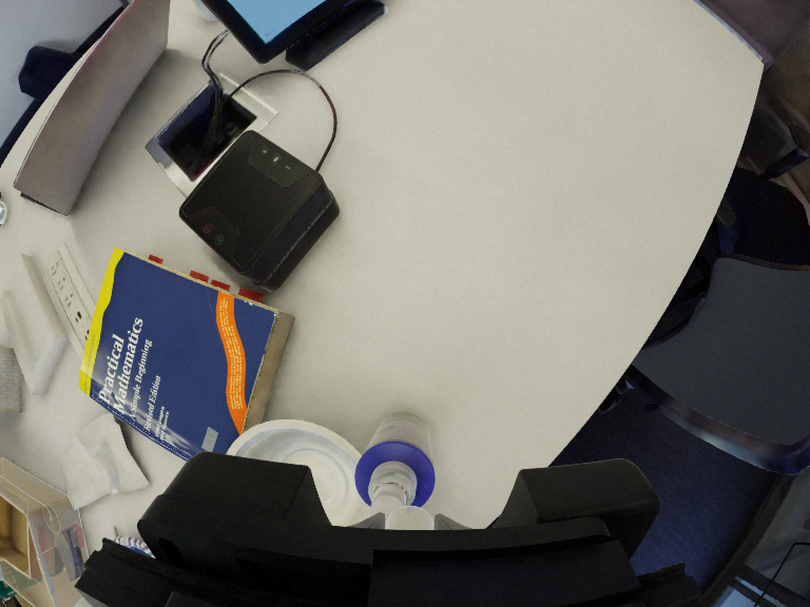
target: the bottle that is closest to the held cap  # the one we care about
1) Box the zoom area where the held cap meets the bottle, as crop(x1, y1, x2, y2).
crop(330, 440, 480, 590)
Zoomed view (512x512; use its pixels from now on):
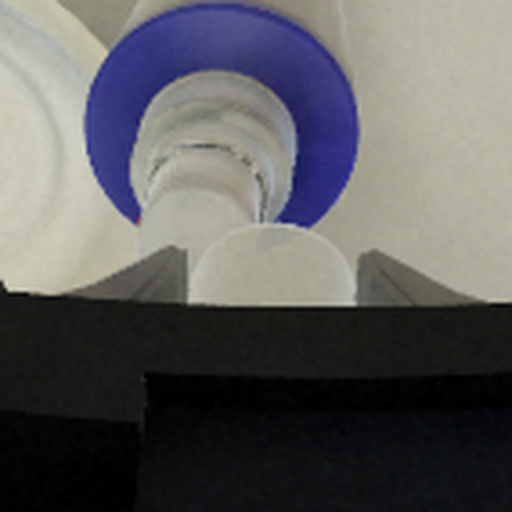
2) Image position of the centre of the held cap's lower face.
[272, 294]
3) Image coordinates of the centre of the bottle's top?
[196, 241]
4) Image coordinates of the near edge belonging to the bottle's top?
[202, 187]
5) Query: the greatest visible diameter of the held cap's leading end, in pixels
166
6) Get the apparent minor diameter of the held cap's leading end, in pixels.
140
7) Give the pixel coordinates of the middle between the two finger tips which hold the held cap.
[267, 275]
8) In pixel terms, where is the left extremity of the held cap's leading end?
[190, 285]
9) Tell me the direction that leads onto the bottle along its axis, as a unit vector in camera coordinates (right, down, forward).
[0.03, 0.15, 0.99]
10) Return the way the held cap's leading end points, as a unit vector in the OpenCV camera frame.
[0.02, 0.16, 0.99]
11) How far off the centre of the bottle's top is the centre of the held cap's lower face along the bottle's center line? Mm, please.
13.6 mm
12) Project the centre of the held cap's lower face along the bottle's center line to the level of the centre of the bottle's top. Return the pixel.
[274, 255]
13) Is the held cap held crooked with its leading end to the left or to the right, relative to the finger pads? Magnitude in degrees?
Can't tell exactly from this view: somewhere between 13° left and 27° right. A closer look or another angle would help.
